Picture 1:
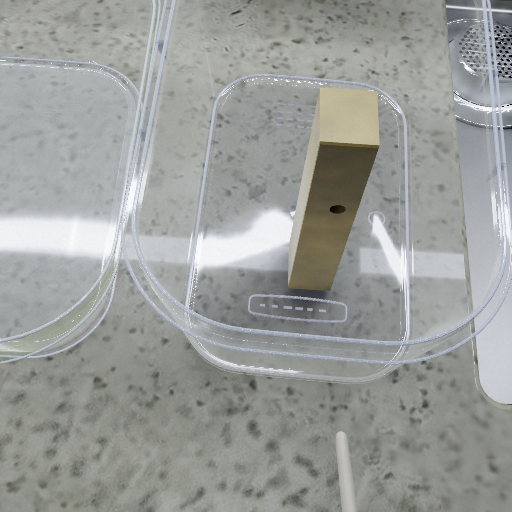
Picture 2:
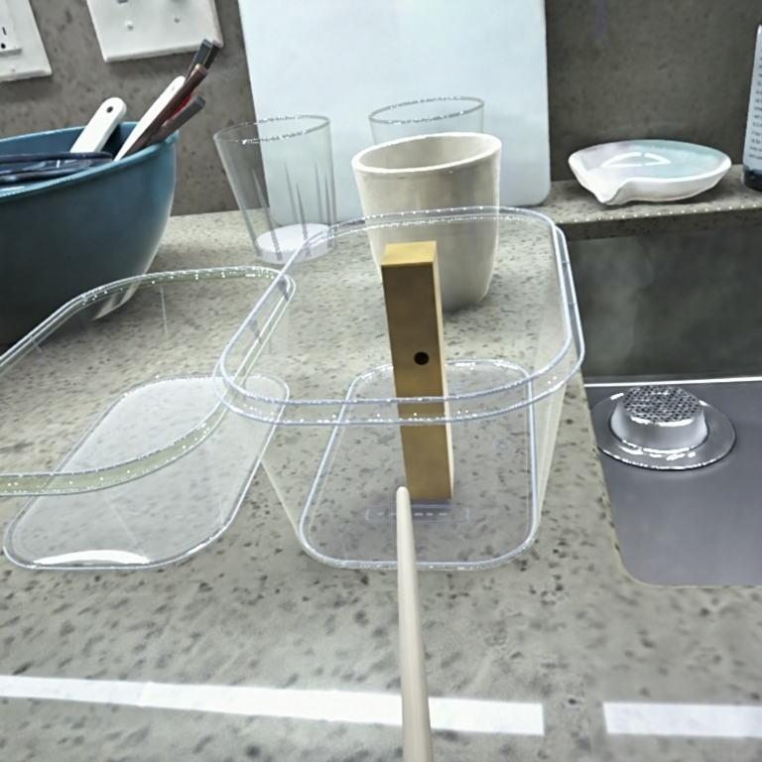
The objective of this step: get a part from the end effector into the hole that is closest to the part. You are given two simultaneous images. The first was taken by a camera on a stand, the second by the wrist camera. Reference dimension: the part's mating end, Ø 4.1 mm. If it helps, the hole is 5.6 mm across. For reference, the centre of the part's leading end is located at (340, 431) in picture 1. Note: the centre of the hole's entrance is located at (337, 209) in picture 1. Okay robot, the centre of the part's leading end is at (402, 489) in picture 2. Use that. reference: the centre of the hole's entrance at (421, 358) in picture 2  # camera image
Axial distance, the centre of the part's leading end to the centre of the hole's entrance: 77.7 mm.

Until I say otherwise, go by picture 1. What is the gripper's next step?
Tilt the part's tail end 6 degrees left and 6 degrees closer to the camera, pivoting on its leading end. Shift the part 0.8 mm farther from the camera. Then guide it straight in.
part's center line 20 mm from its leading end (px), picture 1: (348, 502)
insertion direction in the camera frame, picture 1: [0.04, -0.88, 0.47]
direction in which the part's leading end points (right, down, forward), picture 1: [-0.07, -0.92, 0.38]
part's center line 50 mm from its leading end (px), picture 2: (411, 646)
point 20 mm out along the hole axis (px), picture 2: (417, 386)
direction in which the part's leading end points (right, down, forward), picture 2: [-0.02, -0.57, 0.82]
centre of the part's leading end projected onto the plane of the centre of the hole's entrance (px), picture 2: (421, 356)
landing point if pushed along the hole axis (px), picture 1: (338, 208)
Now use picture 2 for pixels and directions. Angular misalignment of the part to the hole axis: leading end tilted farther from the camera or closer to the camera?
closer
